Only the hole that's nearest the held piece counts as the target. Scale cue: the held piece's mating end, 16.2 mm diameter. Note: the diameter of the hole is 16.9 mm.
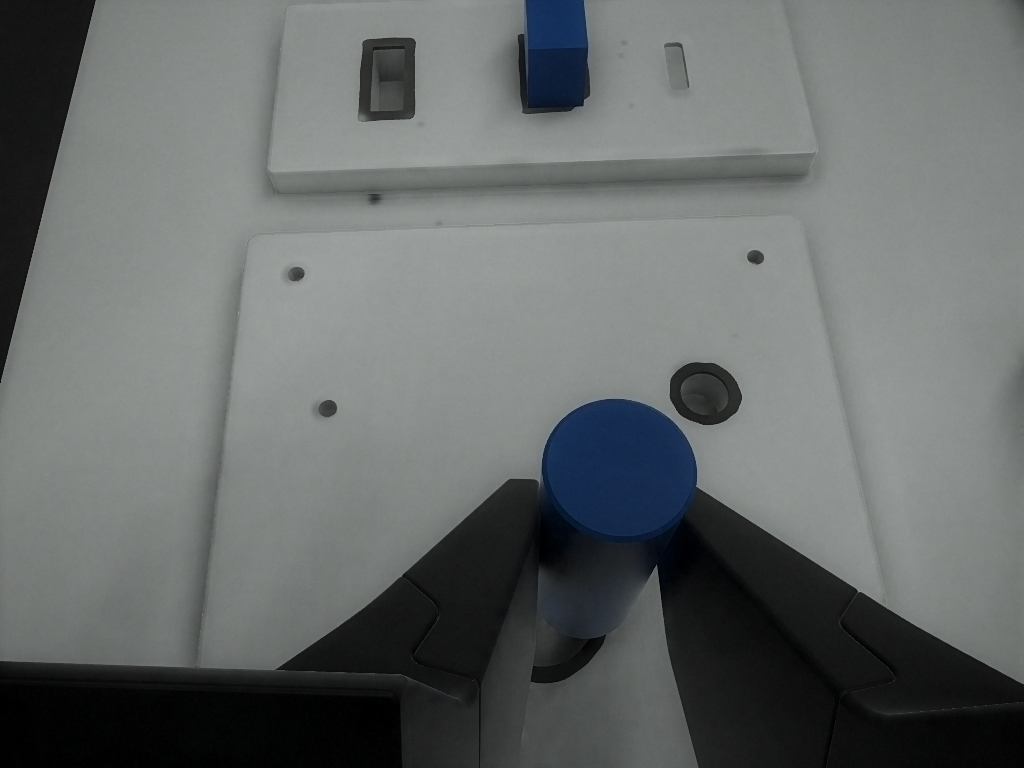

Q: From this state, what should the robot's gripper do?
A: Move the held piece 6.3 mm left and 2.5 mm down in the image. Then guide it straight in.
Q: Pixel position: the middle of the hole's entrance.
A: (541, 611)
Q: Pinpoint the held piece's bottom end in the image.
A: (583, 586)
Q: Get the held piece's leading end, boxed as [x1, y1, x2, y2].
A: [531, 535, 635, 639]
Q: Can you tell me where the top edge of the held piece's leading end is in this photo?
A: (581, 535)
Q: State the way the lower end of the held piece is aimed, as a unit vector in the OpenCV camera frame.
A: [0.00, 0.46, 0.89]
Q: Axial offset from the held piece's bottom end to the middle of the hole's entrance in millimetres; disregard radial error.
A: Hard to tell from nearly end-on: probably 0 to 14 mm. A look from the side would settle it.
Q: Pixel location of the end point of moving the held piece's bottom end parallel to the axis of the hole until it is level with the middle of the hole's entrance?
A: (580, 596)
